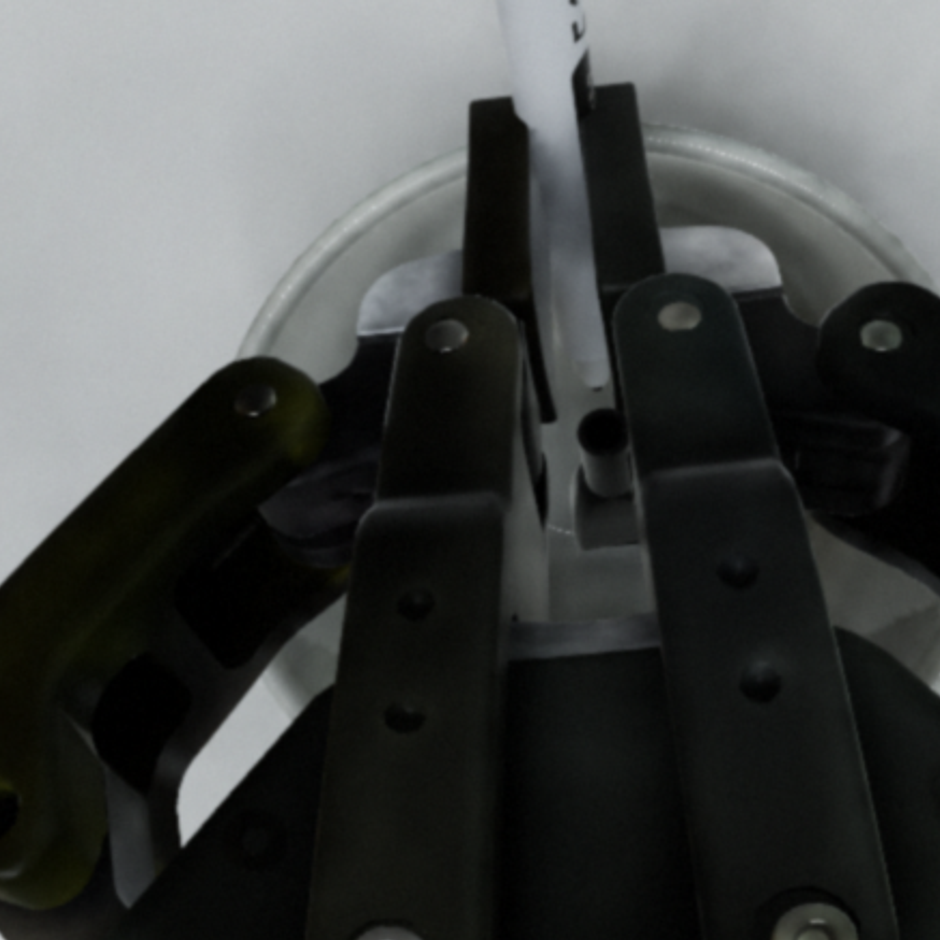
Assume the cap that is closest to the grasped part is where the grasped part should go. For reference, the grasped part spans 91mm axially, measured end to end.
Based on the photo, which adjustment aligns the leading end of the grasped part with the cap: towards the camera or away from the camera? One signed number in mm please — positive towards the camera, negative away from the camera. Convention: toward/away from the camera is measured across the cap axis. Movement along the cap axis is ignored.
-2

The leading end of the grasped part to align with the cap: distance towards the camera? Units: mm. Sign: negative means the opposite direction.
-2

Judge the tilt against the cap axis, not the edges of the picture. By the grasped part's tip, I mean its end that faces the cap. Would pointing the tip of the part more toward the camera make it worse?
Yes

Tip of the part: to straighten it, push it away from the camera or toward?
Away

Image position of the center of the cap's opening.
(604,431)

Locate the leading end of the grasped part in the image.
(597,390)

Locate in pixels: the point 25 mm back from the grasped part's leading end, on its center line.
(584,299)

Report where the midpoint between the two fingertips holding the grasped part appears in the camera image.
(563,151)

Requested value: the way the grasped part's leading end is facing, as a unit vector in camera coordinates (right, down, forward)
[0.11, 0.64, 0.76]

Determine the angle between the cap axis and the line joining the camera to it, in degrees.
28

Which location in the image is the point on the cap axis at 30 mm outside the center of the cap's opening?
(590,344)

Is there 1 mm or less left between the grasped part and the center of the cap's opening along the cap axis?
no

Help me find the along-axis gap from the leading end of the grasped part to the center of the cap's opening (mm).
18

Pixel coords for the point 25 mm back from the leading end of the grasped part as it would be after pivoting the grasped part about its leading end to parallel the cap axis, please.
(584,307)

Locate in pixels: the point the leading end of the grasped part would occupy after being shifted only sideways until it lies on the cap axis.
(596,382)

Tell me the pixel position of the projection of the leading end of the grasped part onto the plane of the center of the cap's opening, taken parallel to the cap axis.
(605,439)
